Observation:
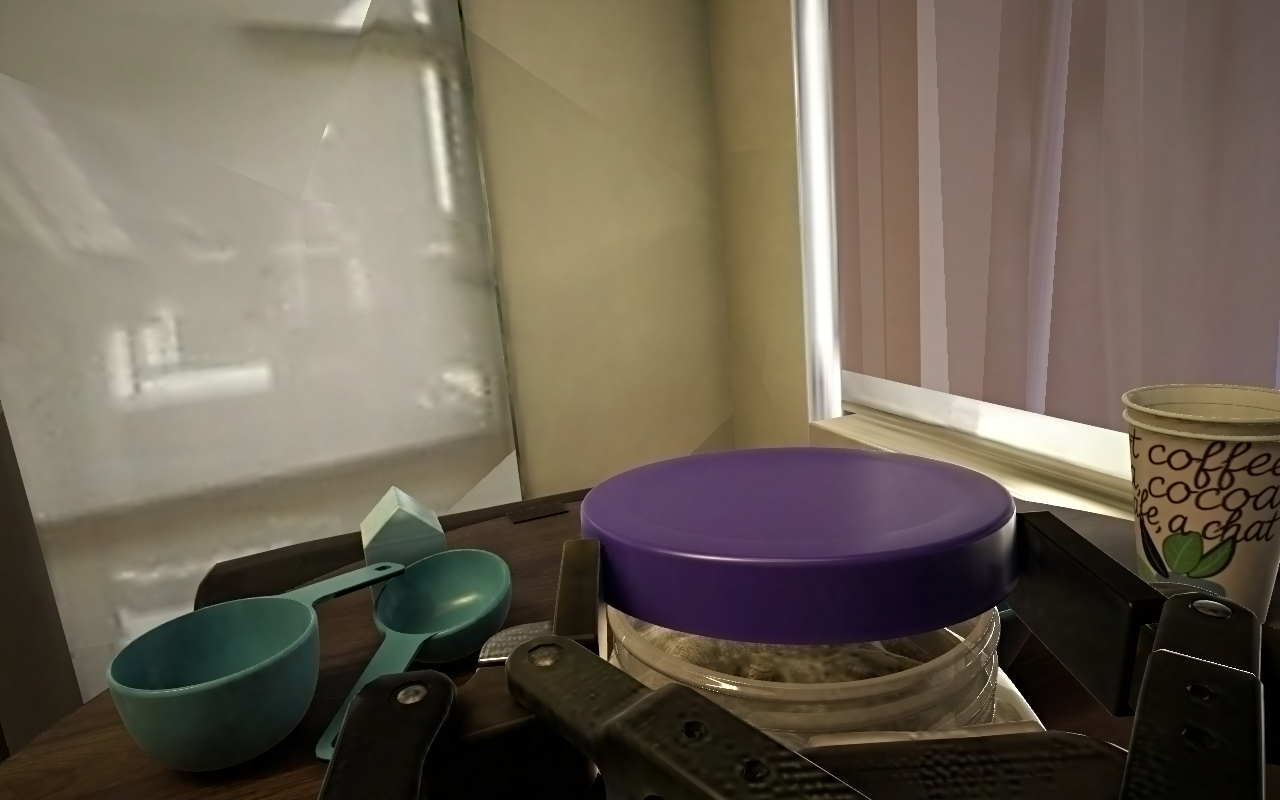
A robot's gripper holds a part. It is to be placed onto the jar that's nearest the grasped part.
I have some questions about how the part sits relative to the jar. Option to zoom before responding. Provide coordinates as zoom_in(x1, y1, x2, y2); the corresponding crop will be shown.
zoom_in(310, 10, 1100, 800)
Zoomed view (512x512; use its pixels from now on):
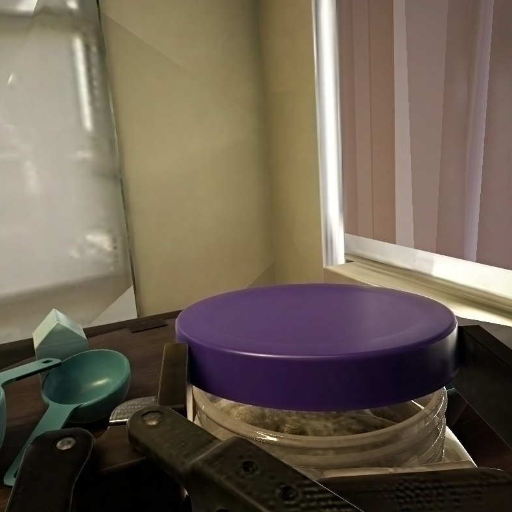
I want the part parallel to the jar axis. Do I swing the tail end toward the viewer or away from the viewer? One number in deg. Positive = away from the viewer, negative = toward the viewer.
-4
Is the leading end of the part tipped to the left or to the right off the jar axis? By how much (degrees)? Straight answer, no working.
0°
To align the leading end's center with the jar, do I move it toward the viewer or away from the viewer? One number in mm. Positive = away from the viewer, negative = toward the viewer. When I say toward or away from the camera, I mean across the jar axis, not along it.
1
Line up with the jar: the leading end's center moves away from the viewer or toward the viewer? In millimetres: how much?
1 mm away
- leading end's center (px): (310, 350)
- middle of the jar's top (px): (314, 369)
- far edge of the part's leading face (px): (309, 314)
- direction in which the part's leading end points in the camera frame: [0.06, 0.99, 0.14]
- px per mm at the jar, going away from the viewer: 1.2
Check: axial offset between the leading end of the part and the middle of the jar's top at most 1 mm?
no
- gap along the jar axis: 8 mm
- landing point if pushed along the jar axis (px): (311, 371)
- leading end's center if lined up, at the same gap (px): (313, 348)
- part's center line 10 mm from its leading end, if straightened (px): (309, 323)
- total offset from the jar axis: 2 mm
